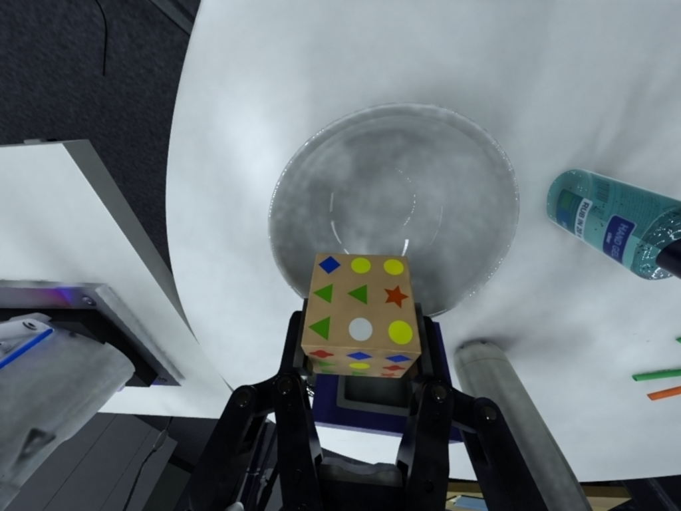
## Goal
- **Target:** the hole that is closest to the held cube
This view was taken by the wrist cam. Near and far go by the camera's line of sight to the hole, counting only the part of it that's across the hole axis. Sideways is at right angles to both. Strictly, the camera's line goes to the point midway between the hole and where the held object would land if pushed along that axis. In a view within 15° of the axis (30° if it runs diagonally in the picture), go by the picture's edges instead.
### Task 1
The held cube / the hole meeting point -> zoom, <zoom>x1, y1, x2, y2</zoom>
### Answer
<zoom>230, 230, 470, 470</zoom>
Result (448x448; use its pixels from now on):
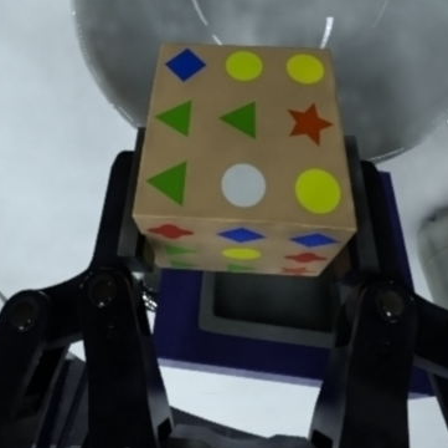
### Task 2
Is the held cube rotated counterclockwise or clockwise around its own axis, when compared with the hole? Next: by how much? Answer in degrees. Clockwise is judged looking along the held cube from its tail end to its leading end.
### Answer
2.6° counterclockwise
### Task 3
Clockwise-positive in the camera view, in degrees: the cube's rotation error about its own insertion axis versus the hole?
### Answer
-2.6°
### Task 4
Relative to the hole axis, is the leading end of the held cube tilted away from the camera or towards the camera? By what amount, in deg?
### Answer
7.1° away
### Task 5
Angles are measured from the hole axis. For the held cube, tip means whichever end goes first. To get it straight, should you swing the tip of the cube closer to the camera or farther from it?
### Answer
closer
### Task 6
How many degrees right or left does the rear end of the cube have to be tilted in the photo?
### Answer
5.3° right.
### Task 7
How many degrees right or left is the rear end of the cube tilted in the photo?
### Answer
5.3° left.
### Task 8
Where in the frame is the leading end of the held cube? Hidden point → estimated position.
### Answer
(238, 192)
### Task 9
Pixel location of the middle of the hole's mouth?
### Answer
(277, 254)
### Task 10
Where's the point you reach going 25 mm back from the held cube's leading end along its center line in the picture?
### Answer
(239, 164)
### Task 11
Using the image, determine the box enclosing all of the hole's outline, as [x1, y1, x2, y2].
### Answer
[211, 187, 344, 335]
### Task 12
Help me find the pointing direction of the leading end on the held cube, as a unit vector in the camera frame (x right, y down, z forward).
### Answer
[0.04, 0.63, 0.77]
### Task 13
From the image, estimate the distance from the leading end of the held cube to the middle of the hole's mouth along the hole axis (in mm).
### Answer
59.7
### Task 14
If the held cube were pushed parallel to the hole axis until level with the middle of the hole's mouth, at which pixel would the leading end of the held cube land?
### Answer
(218, 245)
